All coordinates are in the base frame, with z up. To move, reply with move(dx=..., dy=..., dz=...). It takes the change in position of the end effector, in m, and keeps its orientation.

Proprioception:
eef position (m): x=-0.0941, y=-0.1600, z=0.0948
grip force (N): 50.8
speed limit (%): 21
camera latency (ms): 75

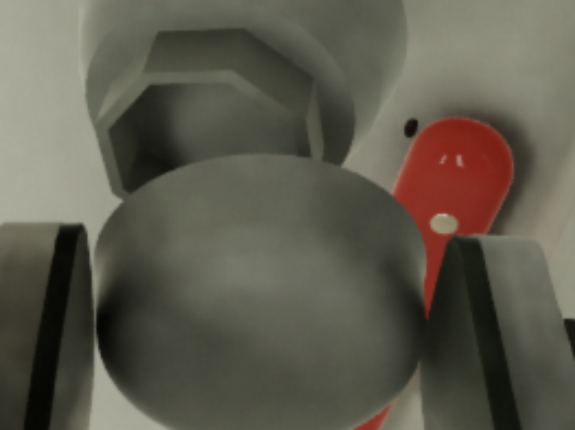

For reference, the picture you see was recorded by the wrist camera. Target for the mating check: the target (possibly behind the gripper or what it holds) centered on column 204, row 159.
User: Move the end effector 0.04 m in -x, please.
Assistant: move(dx=-0.0400, dy=0.0000, dz=0.0000)
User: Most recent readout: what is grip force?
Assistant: 50.8 N
